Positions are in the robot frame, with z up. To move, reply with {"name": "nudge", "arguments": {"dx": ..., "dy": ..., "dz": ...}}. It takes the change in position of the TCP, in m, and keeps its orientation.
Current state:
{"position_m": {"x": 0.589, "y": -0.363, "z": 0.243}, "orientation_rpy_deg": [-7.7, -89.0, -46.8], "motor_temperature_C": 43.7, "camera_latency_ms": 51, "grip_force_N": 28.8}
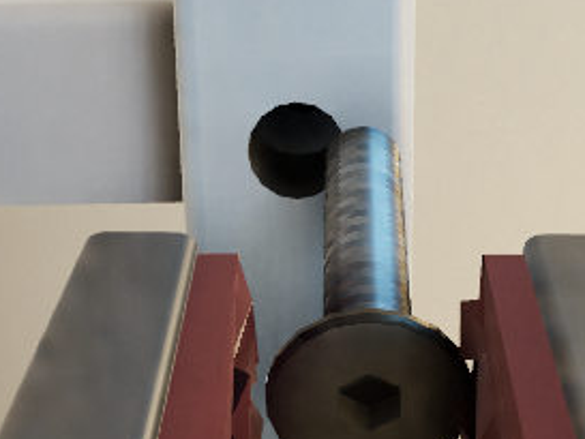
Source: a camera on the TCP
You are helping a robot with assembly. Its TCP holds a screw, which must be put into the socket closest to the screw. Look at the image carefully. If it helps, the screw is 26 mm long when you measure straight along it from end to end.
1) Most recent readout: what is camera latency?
51 ms
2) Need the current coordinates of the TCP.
{"x": 0.589, "y": -0.363, "z": 0.243}
